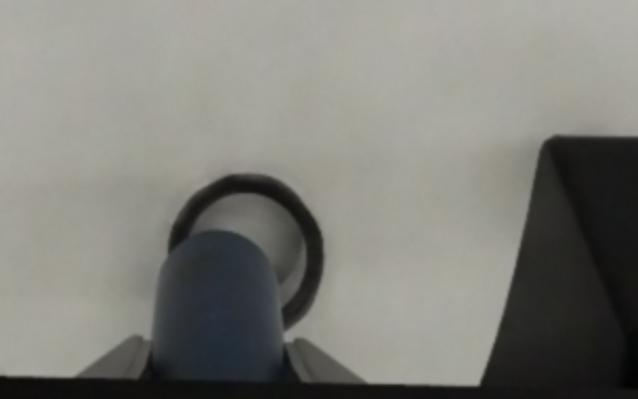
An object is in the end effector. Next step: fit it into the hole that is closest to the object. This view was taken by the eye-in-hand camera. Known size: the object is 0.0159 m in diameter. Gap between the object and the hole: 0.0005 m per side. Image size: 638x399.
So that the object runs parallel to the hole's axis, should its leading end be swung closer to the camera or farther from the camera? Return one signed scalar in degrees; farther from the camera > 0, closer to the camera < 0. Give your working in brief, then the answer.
Leading end at [217, 293]
20 mm back along its center line: [217, 371]
If it were straight, that would be at [218, 367]
The difference has a component of 3.7 px farther from the camera
At about 9.53 px/mm, that's 3.7 / 9.53 = 0.4 mm
Its tail end leans asin(0.4 / 20) = 1° that way, so its leading end points closer to the camera
Final answer: 1
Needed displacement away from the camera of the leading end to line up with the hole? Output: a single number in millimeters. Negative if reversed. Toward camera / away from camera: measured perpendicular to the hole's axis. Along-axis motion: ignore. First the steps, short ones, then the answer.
Leading end at [217, 293], hole at [245, 257]
Gap along the axis ≈ 13.9 mm
Pushed straight in, it lands at [216, 252]
Its miss has a component of 7.3 px closer to the camera
Scale that way ≈ 7.65 px/mm
Offset = 7.3 / 7.65 = 1.0 mm
Final answer: 1.0
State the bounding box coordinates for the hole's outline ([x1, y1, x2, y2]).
[185, 193, 306, 322]
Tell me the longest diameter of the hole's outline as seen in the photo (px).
130 px
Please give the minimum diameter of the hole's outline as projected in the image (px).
121 px
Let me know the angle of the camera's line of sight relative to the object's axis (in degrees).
22°
